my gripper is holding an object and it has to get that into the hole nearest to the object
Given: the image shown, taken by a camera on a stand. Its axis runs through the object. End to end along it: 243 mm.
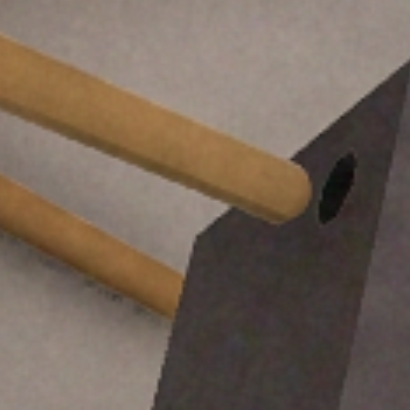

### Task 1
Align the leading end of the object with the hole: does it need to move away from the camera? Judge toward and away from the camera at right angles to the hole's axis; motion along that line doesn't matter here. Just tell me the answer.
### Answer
yes

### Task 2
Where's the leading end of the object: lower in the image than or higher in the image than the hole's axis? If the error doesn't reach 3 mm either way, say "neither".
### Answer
neither

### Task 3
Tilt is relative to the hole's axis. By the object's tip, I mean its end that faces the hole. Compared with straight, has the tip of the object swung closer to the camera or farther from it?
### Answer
farther

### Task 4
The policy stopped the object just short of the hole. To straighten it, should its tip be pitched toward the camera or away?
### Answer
Its tip should be pitched toward the camera.

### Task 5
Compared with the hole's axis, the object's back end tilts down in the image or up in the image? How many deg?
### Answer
1° up

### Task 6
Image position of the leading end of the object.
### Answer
(300, 200)

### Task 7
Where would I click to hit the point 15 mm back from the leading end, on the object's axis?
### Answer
(130, 127)

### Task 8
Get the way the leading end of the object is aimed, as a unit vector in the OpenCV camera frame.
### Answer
[0.91, 0.38, 0.19]

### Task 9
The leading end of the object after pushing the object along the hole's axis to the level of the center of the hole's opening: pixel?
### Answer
(336, 214)

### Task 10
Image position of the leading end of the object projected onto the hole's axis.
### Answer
(301, 174)
